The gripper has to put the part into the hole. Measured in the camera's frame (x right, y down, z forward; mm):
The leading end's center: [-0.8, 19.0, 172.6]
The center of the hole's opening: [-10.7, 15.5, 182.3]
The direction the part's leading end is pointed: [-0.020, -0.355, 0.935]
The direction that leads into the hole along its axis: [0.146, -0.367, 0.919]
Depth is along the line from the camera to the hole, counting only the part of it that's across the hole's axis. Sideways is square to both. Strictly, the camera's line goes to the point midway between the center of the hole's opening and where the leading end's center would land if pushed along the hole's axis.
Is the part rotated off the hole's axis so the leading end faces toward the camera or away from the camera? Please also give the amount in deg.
Away, 4 degrees
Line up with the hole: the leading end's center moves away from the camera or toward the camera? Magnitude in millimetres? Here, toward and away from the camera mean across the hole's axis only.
Away, 4 mm
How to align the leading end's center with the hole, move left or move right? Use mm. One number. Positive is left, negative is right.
+11
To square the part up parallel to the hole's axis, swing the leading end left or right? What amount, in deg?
Right, 9 degrees
